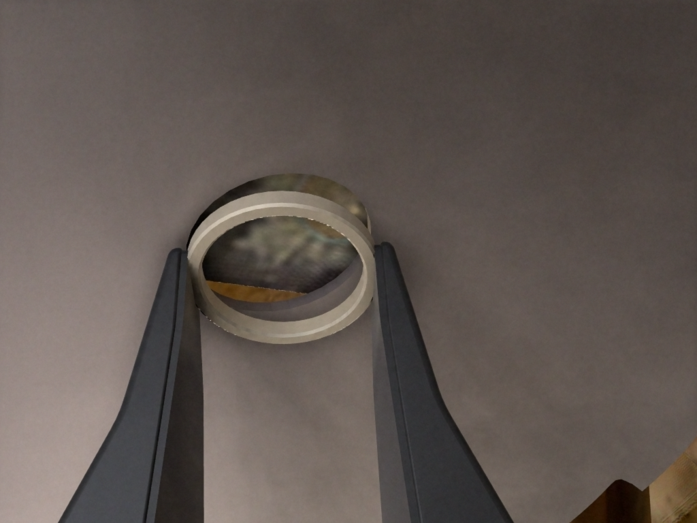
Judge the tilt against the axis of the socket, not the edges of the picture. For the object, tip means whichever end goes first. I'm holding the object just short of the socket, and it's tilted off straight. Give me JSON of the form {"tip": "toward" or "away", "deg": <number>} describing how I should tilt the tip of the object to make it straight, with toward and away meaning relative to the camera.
{"tip": "toward", "deg": 4}

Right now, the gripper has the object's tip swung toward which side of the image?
Right

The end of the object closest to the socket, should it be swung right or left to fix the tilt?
It should be swung left.

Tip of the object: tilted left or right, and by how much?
Right by 10°
